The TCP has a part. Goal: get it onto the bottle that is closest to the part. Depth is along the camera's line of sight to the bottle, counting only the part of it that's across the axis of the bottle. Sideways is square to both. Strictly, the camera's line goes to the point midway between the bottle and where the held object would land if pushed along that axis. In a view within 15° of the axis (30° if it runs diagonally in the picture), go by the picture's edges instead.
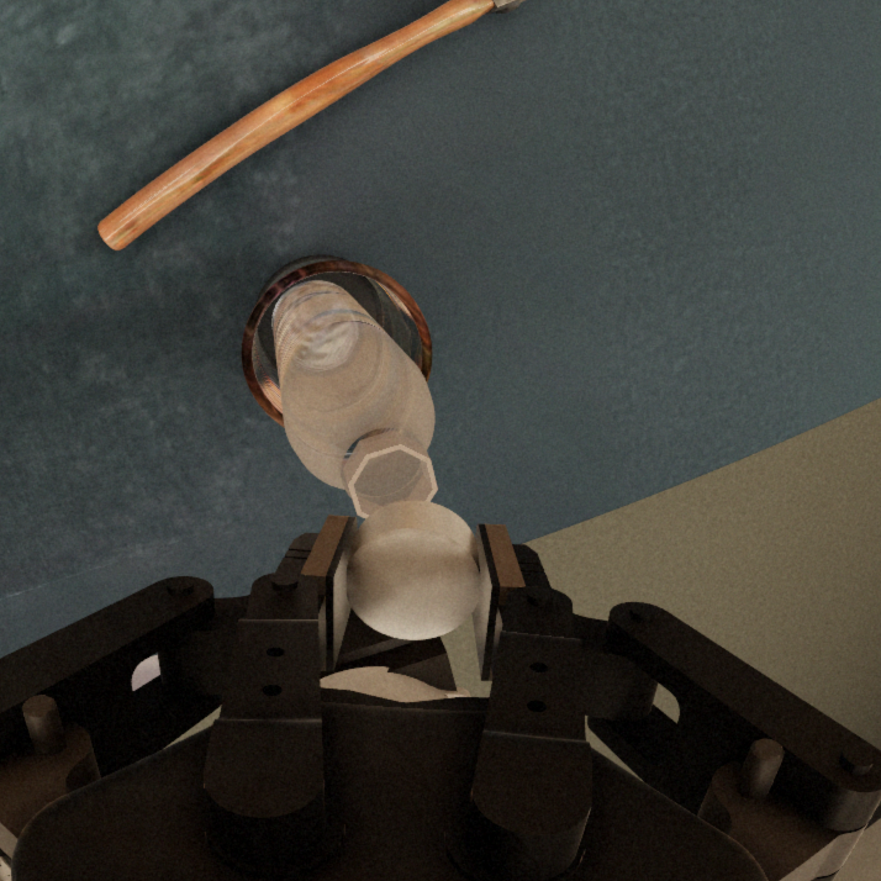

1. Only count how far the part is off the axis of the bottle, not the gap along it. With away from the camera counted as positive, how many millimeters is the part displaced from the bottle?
5 mm
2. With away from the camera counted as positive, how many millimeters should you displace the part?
-5 mm
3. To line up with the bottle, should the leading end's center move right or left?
right
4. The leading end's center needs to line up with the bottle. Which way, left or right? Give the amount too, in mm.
3 mm right
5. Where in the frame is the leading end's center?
(414, 556)
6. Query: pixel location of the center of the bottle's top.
(393, 487)
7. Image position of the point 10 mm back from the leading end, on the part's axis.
(413, 579)
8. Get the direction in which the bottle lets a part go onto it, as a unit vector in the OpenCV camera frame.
[-0.22, -0.34, 0.91]
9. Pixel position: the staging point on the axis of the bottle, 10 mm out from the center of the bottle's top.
(401, 503)
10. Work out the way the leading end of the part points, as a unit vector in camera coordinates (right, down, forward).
[0.05, -0.35, 0.93]
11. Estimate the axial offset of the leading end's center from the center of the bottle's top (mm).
26
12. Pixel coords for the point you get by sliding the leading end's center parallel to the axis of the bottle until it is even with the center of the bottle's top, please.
(392, 507)
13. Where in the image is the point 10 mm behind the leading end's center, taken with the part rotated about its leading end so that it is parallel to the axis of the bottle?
(425, 579)
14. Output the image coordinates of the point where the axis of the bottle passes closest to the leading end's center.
(416, 534)
